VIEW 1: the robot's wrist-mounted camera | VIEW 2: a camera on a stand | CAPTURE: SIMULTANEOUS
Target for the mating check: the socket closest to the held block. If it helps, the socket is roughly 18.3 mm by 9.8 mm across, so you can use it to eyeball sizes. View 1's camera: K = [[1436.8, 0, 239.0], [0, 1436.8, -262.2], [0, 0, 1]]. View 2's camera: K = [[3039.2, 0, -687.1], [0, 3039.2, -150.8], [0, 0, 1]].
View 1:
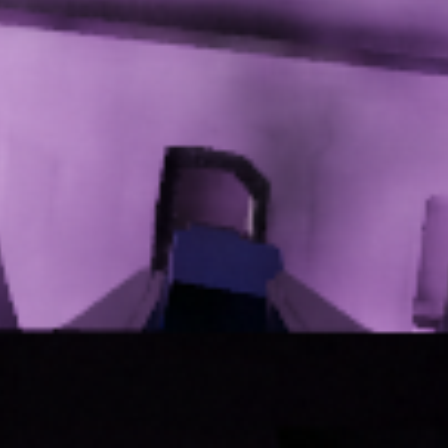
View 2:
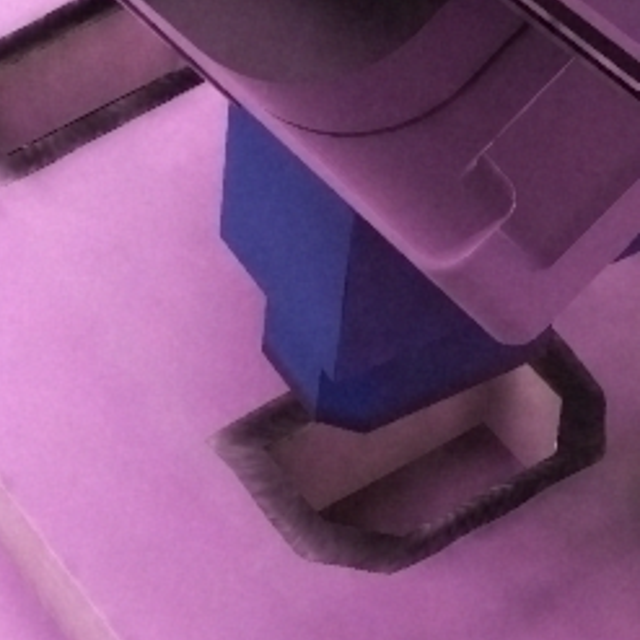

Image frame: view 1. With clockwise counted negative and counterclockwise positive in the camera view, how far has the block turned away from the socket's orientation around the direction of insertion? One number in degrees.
-4°

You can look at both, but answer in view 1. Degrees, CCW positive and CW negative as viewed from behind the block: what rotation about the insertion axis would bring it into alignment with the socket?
4°

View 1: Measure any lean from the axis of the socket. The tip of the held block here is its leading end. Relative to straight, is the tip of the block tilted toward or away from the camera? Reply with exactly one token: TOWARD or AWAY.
AWAY

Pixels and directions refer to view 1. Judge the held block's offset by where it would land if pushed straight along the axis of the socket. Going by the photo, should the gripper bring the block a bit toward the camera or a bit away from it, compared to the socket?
A bit toward the camera, 2.0 mm.

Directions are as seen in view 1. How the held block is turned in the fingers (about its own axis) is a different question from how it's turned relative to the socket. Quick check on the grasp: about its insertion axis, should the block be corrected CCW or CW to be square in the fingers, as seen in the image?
CCW

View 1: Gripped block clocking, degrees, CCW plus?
-9°

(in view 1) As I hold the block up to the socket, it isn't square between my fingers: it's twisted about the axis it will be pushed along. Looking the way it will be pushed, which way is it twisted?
Clockwise
